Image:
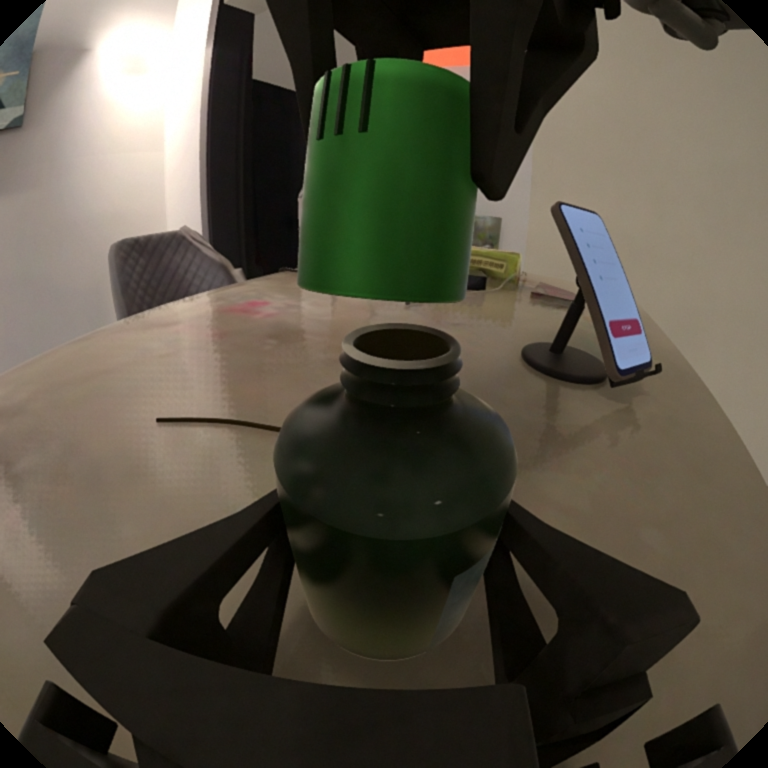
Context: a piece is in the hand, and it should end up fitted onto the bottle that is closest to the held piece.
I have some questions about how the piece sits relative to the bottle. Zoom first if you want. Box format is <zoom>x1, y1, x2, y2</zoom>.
<zoom>140, 0, 560, 420</zoom>
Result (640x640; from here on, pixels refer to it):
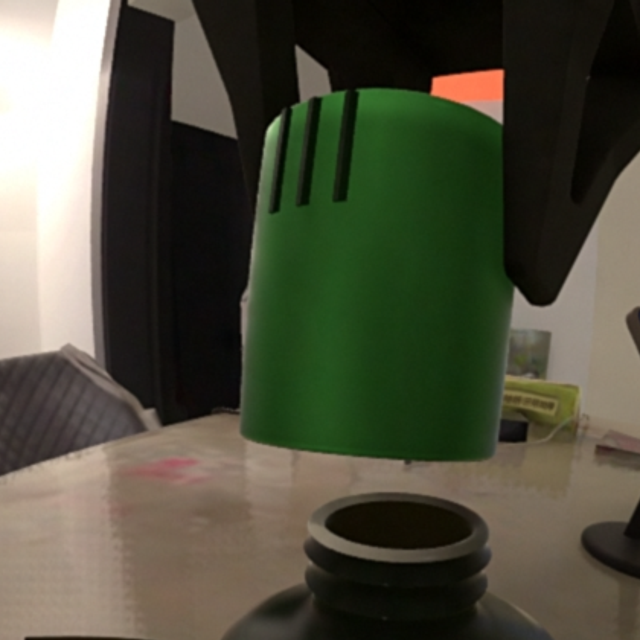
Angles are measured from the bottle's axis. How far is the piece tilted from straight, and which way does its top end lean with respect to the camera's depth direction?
6 degrees, top end away from the camera
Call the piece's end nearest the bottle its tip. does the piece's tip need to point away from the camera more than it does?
yes
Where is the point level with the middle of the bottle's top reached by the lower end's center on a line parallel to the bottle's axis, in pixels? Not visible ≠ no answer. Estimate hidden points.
[366, 501]
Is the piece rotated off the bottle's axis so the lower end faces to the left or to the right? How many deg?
3° left
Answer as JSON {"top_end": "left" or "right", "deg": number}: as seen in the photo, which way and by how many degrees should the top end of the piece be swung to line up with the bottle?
{"top_end": "left", "deg": 3}
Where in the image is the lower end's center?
[367, 440]
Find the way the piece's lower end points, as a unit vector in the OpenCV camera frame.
[-0.09, 0.93, 0.37]
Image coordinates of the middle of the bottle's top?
[399, 517]
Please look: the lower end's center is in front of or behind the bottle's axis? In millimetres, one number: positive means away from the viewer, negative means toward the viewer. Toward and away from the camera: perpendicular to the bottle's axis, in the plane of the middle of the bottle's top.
7
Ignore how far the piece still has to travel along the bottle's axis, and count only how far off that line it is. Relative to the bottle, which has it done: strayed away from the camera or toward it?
away
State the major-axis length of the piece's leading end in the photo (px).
256
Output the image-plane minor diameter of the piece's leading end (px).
29
